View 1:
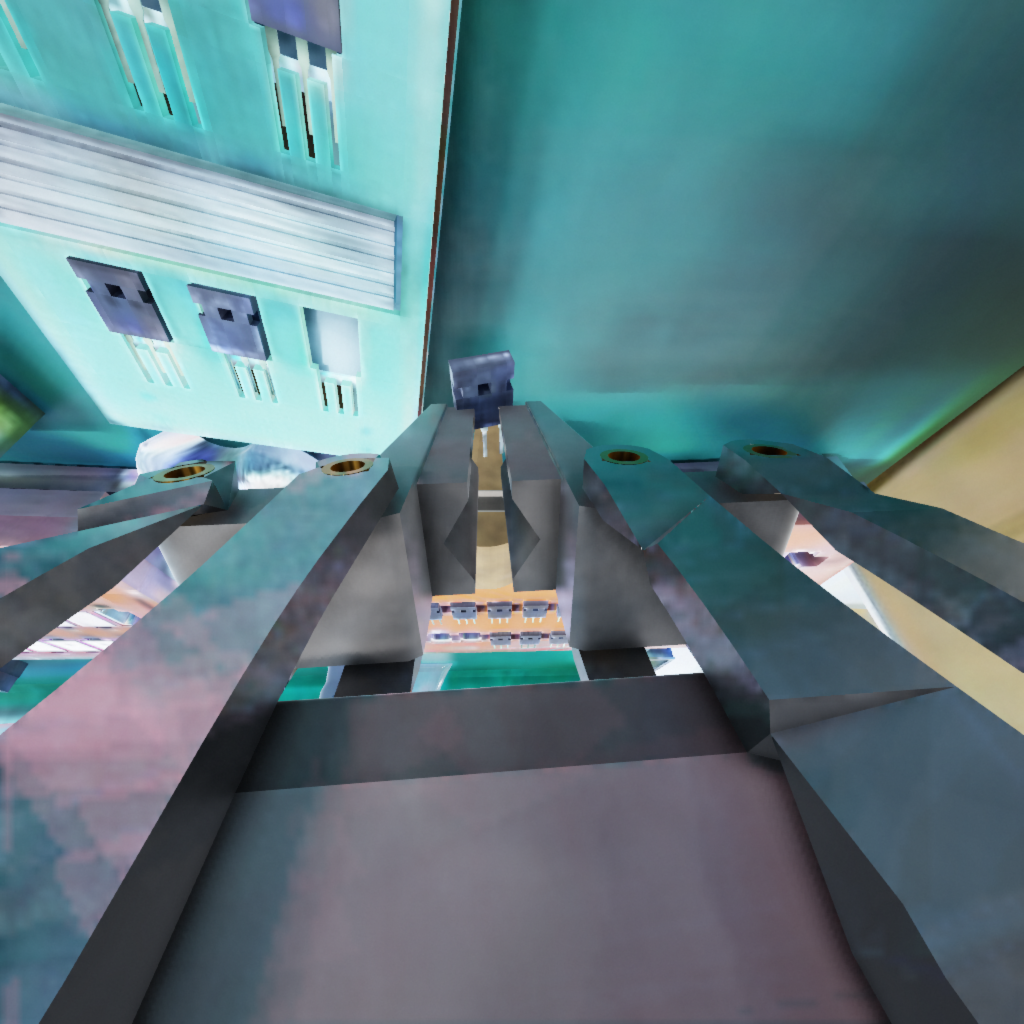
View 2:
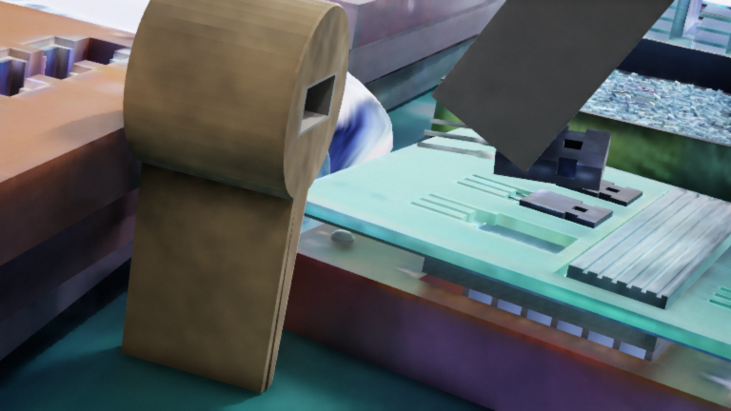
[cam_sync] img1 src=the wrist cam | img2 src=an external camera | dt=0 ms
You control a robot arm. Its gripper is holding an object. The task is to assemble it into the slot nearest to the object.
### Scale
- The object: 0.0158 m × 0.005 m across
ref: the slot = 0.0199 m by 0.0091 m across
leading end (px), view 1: (485, 456)
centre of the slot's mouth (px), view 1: (486, 500)
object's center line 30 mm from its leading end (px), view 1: (482, 382)
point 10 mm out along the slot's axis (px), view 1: (485, 483)
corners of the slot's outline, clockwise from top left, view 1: (460, 491), (512, 491), (512, 510), (458, 510)
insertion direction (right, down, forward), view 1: [-0.03, 0.59, 0.81]
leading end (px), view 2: (424, 132)
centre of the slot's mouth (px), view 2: (318, 103)
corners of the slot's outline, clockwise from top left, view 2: (307, 89), (335, 74), (328, 116), (300, 133)
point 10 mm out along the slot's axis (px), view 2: (364, 113)
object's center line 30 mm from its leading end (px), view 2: (572, 155)
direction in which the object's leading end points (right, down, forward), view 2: [-0.96, -0.16, 0.22]
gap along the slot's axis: 22.8 mm
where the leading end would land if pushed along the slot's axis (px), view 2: (317, 106)
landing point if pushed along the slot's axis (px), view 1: (486, 499)
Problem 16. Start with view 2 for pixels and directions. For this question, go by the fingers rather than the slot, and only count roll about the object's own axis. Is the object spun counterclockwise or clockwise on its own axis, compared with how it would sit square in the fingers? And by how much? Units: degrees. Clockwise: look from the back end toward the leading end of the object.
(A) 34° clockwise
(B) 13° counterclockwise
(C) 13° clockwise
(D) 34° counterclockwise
B
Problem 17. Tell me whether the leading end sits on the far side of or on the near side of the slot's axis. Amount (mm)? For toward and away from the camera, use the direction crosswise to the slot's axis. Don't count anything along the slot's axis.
near side, 0.1 mm
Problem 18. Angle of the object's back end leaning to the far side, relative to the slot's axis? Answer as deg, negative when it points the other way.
-1
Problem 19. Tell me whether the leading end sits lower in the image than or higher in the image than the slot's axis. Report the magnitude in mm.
lower, 0.8 mm
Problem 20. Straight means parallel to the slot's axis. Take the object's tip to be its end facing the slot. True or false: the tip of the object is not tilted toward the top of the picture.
True
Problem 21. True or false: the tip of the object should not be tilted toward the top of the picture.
False
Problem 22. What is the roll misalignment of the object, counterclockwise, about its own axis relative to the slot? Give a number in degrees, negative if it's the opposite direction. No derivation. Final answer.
+16
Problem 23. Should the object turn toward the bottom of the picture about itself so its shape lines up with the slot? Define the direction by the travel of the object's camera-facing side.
no
